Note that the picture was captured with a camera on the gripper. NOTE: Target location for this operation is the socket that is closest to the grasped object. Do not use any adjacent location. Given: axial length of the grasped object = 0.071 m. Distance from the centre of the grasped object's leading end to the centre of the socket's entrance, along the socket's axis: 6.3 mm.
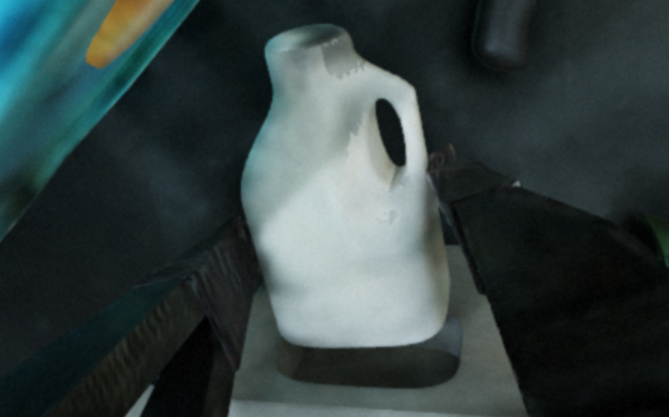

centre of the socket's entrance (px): (371, 343)
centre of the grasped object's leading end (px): (367, 308)
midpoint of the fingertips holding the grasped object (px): (340, 195)
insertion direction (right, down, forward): [0.06, 0.96, 0.26]
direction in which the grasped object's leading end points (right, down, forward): [0.16, 0.91, 0.38]
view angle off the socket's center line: 55°
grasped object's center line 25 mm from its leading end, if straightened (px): (360, 216)
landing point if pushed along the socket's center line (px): (369, 330)
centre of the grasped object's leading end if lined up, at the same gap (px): (370, 320)
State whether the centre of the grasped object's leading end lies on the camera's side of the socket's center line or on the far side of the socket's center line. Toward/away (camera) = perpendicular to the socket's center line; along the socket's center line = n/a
far side
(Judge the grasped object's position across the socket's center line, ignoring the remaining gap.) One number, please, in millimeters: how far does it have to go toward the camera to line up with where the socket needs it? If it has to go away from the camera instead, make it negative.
+5.3 mm
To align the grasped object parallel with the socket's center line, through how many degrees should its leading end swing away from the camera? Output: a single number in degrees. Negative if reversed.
-7
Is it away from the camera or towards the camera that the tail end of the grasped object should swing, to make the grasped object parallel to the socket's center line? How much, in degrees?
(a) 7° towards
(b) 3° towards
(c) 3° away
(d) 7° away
d
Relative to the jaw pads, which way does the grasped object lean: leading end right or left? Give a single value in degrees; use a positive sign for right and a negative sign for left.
-7
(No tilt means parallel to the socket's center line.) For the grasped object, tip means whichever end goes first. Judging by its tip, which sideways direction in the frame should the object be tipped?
Left
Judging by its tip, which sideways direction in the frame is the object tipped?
Right
